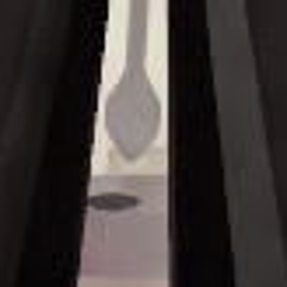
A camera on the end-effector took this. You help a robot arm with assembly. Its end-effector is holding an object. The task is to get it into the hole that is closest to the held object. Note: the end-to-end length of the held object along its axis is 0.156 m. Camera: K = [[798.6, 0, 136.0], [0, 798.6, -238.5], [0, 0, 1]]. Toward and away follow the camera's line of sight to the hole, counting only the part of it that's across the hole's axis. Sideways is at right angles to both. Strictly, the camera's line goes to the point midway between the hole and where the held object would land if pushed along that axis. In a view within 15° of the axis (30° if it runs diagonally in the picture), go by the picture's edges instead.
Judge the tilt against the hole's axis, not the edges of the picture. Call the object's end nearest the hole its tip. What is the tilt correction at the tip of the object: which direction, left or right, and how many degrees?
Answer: Right, 13°
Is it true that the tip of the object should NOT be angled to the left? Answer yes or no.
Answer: yes
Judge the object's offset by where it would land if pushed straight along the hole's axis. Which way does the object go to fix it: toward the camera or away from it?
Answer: Toward the camera, 2.3 mm.
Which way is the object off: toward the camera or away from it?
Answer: Away from the camera, 2.3 mm.
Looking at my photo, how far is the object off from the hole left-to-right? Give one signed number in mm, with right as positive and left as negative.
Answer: +4.3 mm
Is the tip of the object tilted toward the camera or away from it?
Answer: toward
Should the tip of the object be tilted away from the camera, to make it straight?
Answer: Yes
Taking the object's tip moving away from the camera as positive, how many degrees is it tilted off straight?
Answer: -4°
